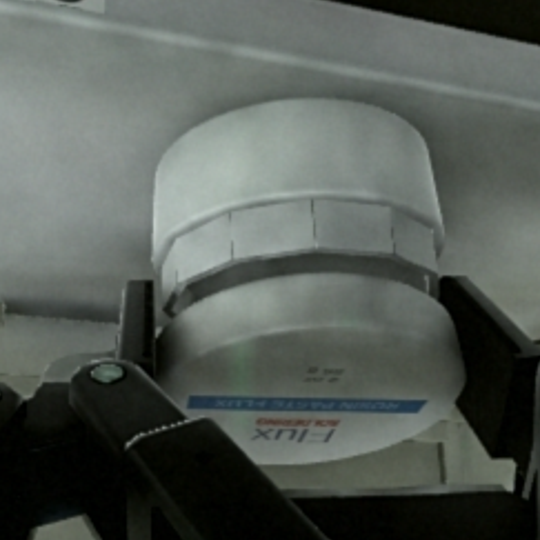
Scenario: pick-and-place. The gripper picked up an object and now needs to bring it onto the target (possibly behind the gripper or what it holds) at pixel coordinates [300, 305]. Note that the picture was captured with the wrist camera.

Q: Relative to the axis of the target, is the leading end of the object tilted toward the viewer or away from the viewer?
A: Away
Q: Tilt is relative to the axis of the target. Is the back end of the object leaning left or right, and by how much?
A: Right, 3°
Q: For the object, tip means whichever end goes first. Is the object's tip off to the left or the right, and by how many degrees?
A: The left, 3°
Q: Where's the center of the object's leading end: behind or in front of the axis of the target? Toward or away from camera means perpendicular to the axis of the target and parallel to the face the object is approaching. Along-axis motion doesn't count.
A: Behind
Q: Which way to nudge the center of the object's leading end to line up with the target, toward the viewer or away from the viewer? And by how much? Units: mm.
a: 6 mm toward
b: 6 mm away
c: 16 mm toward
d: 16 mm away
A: a
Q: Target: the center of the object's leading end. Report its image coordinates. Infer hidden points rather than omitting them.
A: (298, 355)
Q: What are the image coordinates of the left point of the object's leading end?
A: (151, 371)
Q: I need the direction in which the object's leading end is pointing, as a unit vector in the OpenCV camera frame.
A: [-0.04, -0.83, 0.55]
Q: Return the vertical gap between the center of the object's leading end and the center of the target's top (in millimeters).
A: 9 mm
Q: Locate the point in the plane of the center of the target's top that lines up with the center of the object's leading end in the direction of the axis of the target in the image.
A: (295, 315)
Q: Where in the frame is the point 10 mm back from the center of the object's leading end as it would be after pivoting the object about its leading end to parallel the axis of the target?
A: (302, 401)
